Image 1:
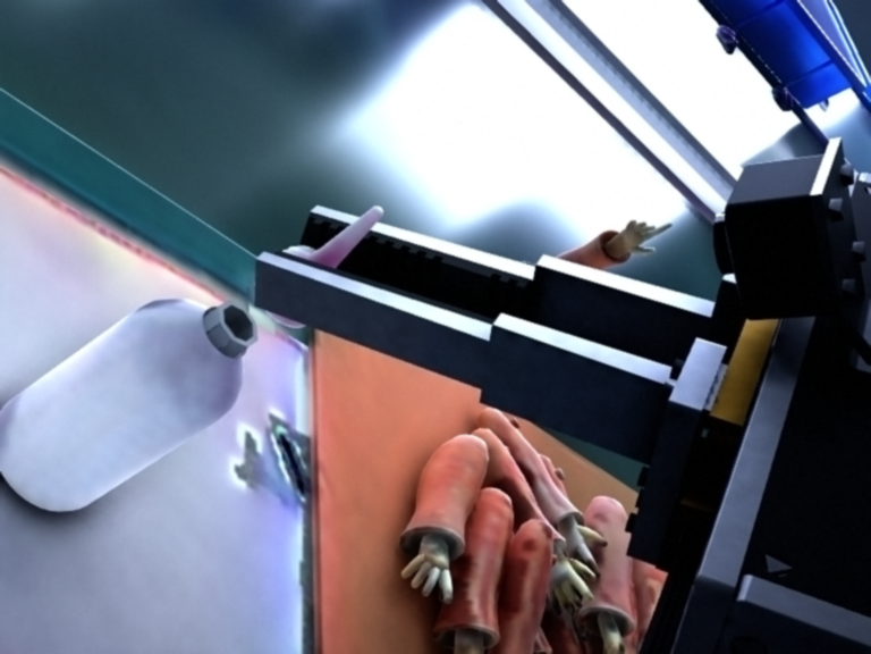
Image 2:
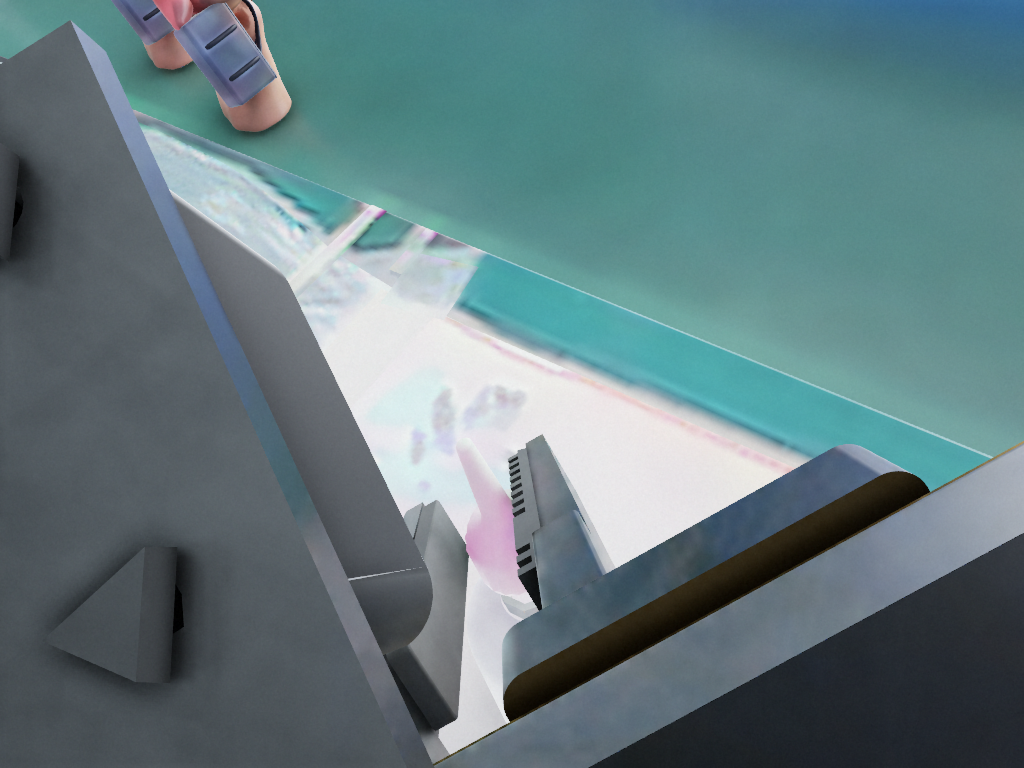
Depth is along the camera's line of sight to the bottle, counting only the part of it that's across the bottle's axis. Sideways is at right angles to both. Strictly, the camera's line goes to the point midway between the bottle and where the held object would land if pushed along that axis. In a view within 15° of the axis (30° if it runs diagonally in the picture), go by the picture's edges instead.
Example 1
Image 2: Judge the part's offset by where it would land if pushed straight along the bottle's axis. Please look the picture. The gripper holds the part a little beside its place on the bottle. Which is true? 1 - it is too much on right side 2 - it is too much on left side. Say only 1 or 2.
1
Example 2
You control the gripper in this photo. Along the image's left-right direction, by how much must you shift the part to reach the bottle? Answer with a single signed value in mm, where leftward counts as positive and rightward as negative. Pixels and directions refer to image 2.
+1 mm
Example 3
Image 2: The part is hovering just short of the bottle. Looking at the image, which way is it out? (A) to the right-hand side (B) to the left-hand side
A
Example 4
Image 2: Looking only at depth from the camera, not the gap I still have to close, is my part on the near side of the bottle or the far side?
It's on the near side.
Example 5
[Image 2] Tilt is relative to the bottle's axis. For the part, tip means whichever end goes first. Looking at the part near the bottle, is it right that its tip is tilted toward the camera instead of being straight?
Yes
